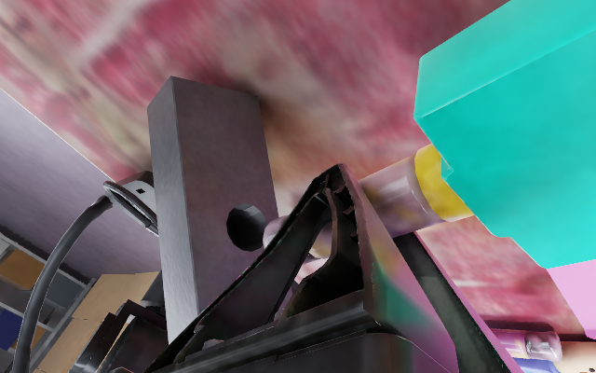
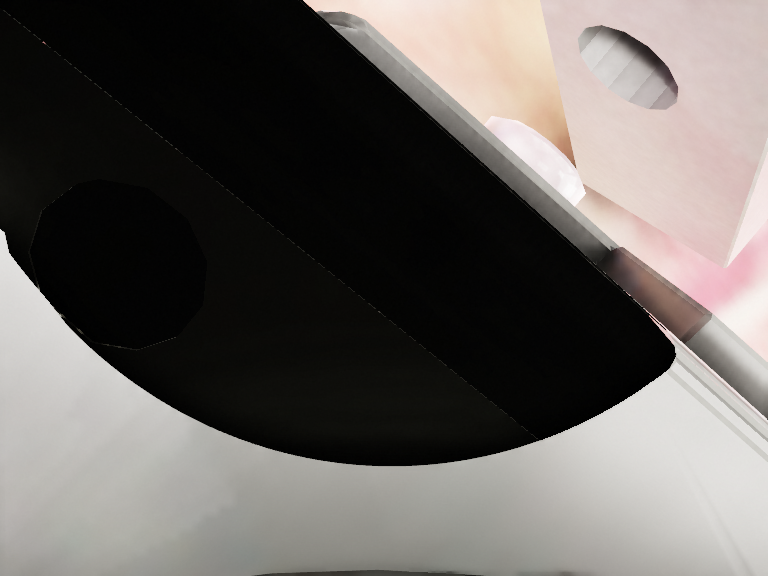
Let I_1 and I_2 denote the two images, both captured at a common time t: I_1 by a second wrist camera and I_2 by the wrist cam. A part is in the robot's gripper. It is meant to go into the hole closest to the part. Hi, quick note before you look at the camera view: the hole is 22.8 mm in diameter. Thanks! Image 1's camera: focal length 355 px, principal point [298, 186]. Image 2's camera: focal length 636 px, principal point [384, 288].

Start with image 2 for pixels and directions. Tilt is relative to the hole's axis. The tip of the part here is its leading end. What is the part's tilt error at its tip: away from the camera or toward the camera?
The tip is off by 4° toward the camera.
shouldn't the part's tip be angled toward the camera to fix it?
no
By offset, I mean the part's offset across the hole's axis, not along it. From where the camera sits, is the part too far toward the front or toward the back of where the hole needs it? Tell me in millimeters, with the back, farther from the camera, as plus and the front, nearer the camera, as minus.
-13 mm
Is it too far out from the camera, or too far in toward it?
Too far in toward the camera, 13 mm.
